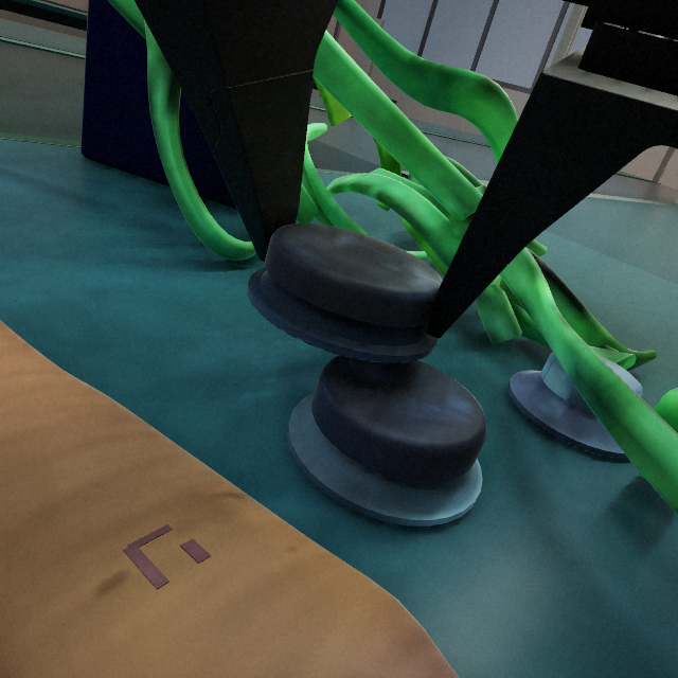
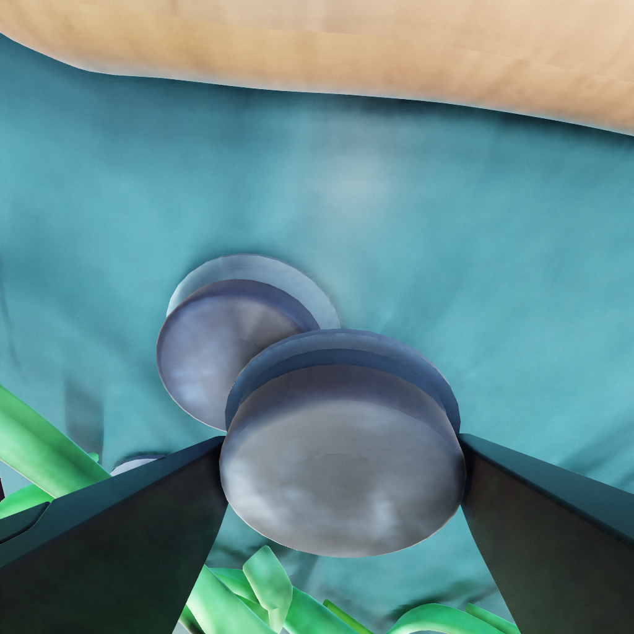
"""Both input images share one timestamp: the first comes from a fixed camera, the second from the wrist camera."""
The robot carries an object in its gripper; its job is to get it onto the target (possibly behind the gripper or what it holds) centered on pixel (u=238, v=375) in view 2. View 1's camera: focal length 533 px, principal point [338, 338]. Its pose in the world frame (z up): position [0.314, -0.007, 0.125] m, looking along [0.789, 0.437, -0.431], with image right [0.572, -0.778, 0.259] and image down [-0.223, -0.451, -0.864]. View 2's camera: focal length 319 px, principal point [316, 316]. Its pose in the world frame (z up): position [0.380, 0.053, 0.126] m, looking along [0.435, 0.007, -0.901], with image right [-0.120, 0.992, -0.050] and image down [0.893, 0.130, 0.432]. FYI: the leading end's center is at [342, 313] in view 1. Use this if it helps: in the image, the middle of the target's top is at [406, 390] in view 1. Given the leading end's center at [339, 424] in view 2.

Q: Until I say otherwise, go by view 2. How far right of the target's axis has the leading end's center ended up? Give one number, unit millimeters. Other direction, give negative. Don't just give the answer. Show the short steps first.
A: Leading end at [339, 424], target at [238, 375]
Gap along the axis ≈ 8.7 mm
Pushed straight on, it lands at [339, 401]
Its miss has a component of 104.1 px right
Scale that way ≈ 3.7 px/mm
Offset = 104.1 / 3.7 = 28.1 mm
So: 28.1

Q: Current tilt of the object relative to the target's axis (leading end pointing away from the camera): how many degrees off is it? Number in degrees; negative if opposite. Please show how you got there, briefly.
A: If it were straight, the object would be seen about 44° from end-on
It's seen about 46° from end-on
Its tail end leans 46 - 44 = 2° farther from the camera, so its leading end points closer to the camera
So: -2

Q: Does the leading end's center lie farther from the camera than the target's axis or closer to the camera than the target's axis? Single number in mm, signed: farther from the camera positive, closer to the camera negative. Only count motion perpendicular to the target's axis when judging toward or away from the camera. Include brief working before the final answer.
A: View 2: leading end at [339, 424], target at [238, 375]
View 1: leading end at [342, 313], target at [406, 390]
Let g be the gap along the axis, d the offset away from view 2's camera, and s the offset to the right in view 2
s ≈ 28.2 mm
In view 2 it looks 1.6 mm out along the axis: 0.63 g + 0.75 d - 0.19 s = 1.6
In view 1 it looks 14.0 mm out along the axis: 0.88 g + 0.44 d + 0.19 s = 14.0
Solving: g = 8.9 mm, d = 1.8 mm
So: 1.8

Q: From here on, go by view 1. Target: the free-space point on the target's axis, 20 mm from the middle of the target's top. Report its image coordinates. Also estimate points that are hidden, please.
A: [431, 324]

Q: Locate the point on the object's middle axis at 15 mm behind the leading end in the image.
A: [357, 265]

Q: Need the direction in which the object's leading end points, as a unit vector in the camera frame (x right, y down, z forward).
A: [-0.29, 0.87, 0.41]

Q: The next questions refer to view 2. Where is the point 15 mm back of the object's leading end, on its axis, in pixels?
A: [339, 479]

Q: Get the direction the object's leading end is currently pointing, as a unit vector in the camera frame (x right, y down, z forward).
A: [0.07, -0.46, 0.89]

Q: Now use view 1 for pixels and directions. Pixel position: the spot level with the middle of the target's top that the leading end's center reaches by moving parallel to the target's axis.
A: [334, 339]

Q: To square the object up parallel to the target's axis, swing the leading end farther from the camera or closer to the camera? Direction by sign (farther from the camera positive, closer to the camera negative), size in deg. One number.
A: 1
